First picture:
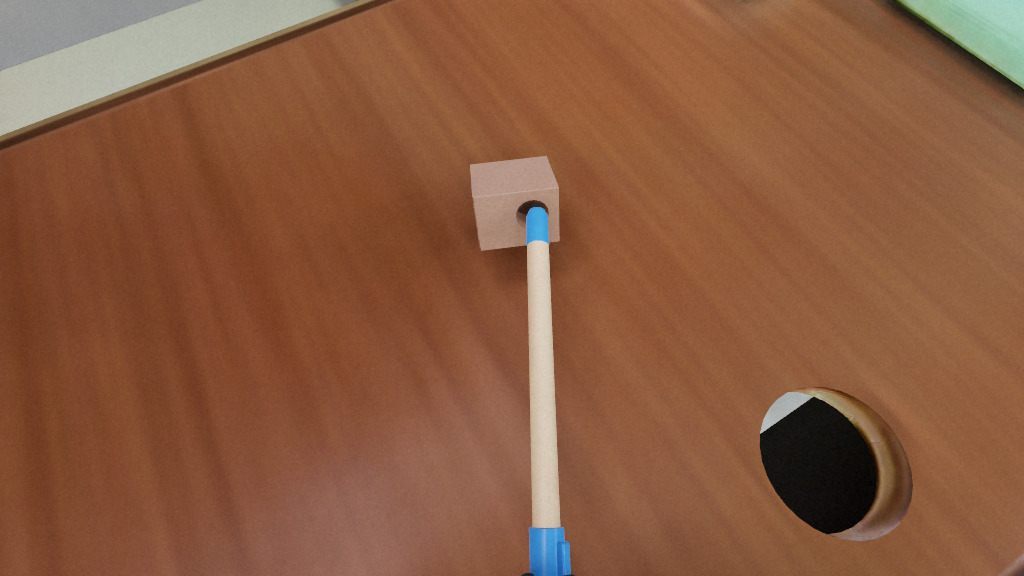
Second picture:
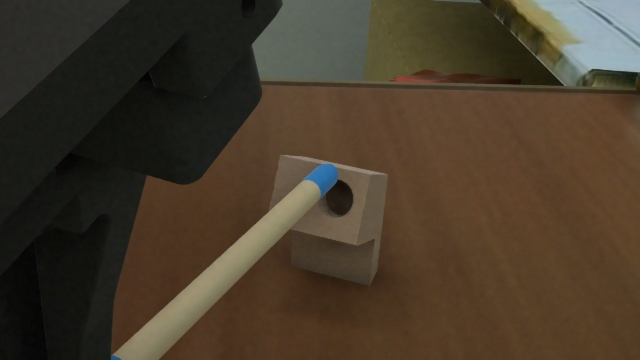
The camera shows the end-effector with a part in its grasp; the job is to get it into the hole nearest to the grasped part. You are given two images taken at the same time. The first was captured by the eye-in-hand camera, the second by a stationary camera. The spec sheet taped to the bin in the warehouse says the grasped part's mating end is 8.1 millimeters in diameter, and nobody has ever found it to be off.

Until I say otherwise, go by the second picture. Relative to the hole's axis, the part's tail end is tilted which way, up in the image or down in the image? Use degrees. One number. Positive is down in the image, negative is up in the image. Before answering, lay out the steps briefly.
Leading end at [330, 171]
50 mm back along its center line: [249, 248]
If it were straight, that would be at [279, 171]
The difference has a component of 78.8 px down in the image
At about 3.77 px/mm, that's 78.8 / 3.77 = 20.9 mm
Its tail end leans asin(20.9 / 50) = 25° that way, so its leading end points up in the image
Final answer: +25
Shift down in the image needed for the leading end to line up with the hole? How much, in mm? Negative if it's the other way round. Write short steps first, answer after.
Leading end at [330, 171], hole at [334, 198]
Gap along the axis ≈ 13.8 mm
Pushed straight in, it lands at [340, 171]
Its miss has a component of 26.5 px up in the image
Scale that way ≈ 2.89 px/mm
Offset = 26.5 / 2.89 = 9.2 mm
Final answer: +9.2
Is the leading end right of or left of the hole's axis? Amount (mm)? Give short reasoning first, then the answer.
Leading end at [330, 171], hole at [334, 198]
Gap along the axis ≈ 13.8 mm
Pushed straight in, it lands at [340, 171]
Its miss has a component of 5.9 px right
Scale that way ≈ 2.8 px/mm
Offset = 5.9 / 2.8 = 2.1 mm
Final answer: Right, 2.1 mm
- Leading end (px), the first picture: [536, 211]
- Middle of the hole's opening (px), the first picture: [532, 215]
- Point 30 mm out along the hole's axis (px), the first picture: [543, 257]
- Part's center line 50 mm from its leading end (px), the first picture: [540, 342]
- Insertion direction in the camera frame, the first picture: [-0.10, -0.62, 0.78]
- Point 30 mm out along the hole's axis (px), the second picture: [309, 201]
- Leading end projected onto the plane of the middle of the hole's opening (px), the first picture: [531, 194]
